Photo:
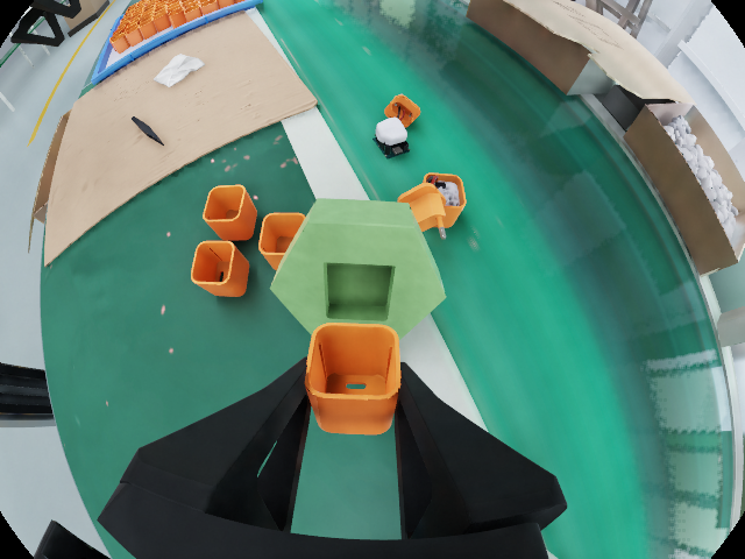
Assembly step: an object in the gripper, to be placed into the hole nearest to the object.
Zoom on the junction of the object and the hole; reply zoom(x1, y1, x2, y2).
zoom(240, 200, 510, 470)
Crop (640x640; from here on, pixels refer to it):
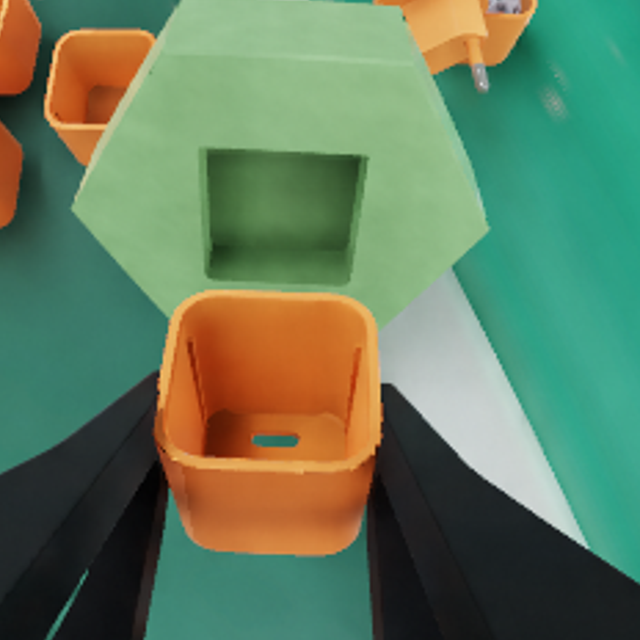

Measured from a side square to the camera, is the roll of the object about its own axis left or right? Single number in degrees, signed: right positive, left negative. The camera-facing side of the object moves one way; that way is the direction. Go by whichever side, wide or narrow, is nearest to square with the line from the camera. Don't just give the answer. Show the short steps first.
Across its leading end, its midline runs from (203,351) to (349,357)
Square to the camera, that would run from (203,349) to (349,359)
So it's rolled about 3° left
Answer: -3

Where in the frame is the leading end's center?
(276,355)

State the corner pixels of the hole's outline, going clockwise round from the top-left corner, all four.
(197,146), (369,155), (350,286), (204,279)

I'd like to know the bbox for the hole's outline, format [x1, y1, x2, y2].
[197, 146, 369, 286]

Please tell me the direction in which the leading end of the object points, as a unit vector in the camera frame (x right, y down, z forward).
[0.01, -0.64, 0.77]

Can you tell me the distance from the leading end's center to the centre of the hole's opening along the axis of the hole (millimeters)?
33.8 mm

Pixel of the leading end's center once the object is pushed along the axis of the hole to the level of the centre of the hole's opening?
(282,229)

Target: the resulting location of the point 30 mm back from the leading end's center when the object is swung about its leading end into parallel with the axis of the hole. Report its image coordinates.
(270,506)
